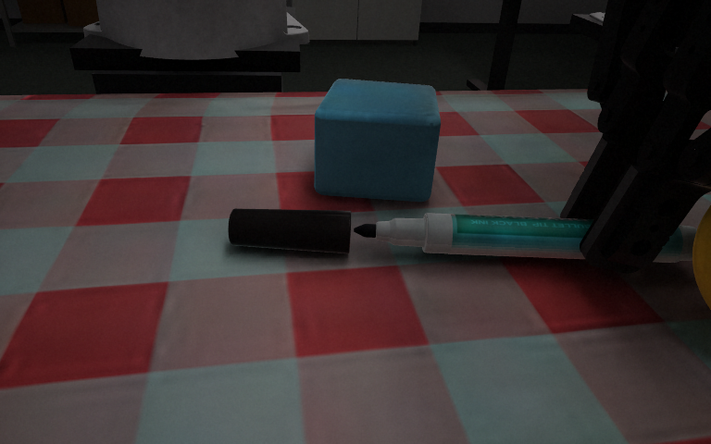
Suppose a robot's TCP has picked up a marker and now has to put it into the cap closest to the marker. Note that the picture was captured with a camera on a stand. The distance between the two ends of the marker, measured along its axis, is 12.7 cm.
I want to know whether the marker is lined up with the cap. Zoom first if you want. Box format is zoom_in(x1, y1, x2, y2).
zoom_in(330, 190, 430, 290)
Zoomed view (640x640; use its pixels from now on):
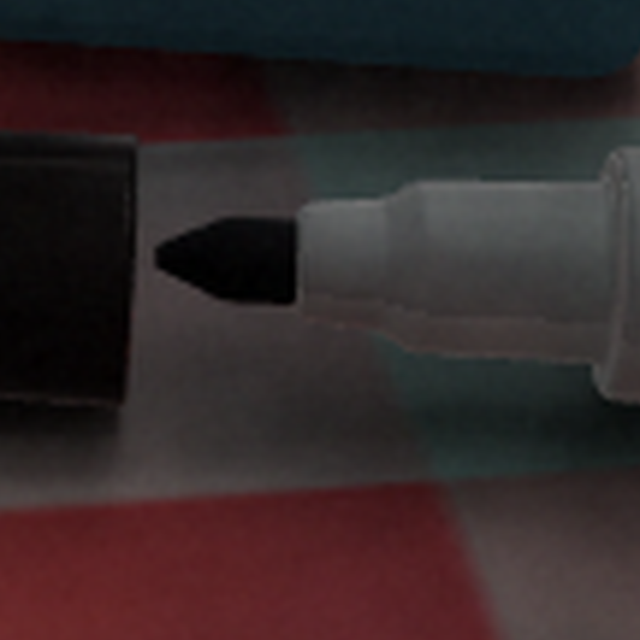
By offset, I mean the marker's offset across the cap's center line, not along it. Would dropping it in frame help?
Yes
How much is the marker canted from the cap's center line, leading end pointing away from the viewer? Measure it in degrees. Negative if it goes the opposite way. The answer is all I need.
-0.7
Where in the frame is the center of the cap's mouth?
[133, 270]
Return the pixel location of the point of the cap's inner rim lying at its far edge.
[133, 270]
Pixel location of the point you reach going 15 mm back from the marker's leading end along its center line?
[412, 266]
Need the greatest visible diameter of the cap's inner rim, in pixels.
184
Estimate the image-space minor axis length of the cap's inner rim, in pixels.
3
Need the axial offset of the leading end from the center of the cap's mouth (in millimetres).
1.3
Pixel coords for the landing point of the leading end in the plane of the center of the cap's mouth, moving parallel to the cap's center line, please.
[133, 255]
